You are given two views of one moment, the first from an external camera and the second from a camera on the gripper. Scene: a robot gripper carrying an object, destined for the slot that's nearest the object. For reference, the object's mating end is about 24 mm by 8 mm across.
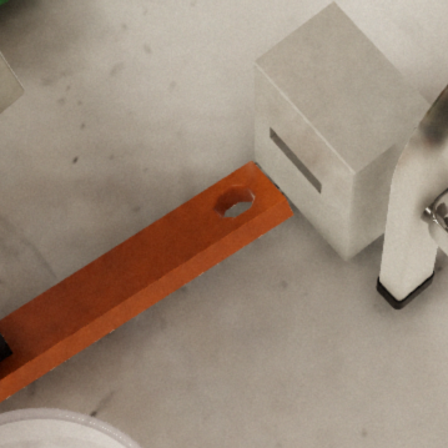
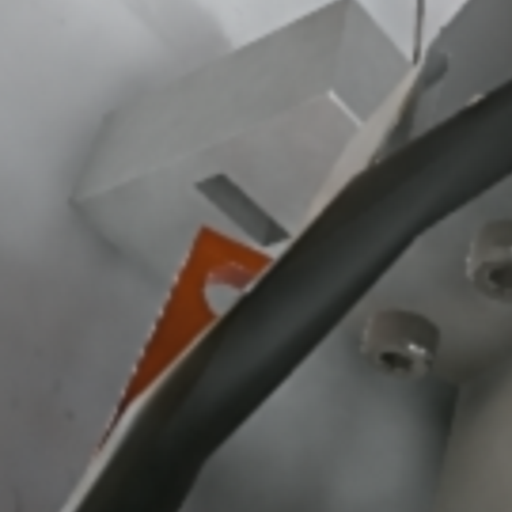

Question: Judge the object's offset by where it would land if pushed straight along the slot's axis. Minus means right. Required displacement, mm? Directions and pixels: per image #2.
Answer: 3 mm
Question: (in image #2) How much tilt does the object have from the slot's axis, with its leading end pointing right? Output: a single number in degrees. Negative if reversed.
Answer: 6.6
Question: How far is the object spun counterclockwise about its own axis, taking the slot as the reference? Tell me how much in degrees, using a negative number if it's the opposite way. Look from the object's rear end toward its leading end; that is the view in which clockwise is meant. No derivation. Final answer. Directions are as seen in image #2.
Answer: 31.2
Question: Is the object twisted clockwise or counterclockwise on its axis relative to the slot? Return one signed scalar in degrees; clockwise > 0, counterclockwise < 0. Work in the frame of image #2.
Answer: -31.2
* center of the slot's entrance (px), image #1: (295, 160)
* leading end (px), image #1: (272, 187)
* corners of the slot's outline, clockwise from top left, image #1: (269, 126), (321, 184), (321, 194), (269, 137)
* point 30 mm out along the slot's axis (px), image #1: (221, 217)
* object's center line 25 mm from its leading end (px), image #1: (205, 229)
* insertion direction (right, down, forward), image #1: [0.78, -0.60, 0.16]
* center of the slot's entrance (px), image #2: (243, 211)
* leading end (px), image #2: (247, 257)
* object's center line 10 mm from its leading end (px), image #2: (233, 291)
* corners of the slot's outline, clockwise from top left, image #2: (192, 184), (222, 172), (293, 237), (263, 248)
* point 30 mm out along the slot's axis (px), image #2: (215, 320)
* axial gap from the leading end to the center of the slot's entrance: 12 mm
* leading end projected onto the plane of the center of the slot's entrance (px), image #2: (257, 216)
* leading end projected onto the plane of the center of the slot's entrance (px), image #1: (301, 165)
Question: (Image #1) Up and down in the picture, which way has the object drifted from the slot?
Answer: Down
